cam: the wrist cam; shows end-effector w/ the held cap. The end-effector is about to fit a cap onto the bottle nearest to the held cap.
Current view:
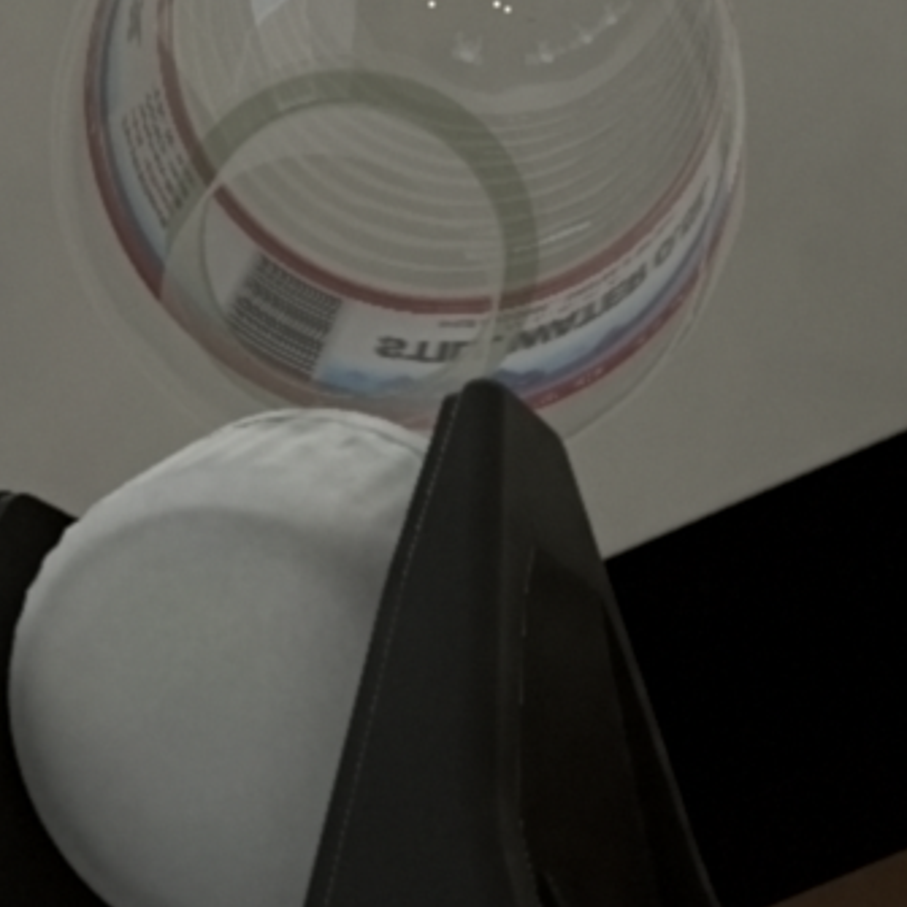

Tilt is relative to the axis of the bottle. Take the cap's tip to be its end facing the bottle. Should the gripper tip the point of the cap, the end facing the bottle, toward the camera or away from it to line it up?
Toward the camera
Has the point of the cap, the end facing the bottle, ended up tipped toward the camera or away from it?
Away from it
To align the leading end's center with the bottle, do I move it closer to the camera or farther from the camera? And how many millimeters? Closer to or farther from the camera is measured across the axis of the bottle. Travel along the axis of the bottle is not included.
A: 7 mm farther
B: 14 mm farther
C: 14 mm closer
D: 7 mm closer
D
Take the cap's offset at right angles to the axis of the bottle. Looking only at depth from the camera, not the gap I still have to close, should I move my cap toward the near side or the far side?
Toward the near side.
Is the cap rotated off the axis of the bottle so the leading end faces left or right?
right
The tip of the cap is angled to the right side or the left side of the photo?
It is angled to the right side.
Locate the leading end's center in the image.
[324, 645]
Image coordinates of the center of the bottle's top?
[349, 257]
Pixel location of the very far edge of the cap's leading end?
[247, 848]
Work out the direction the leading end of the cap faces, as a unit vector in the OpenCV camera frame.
[0.32, -0.16, 0.93]
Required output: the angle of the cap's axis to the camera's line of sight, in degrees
25°
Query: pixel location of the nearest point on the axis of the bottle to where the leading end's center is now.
[246, 513]
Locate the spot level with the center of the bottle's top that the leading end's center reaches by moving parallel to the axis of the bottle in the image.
[406, 358]
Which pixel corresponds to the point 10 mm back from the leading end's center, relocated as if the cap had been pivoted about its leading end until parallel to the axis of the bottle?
[299, 733]
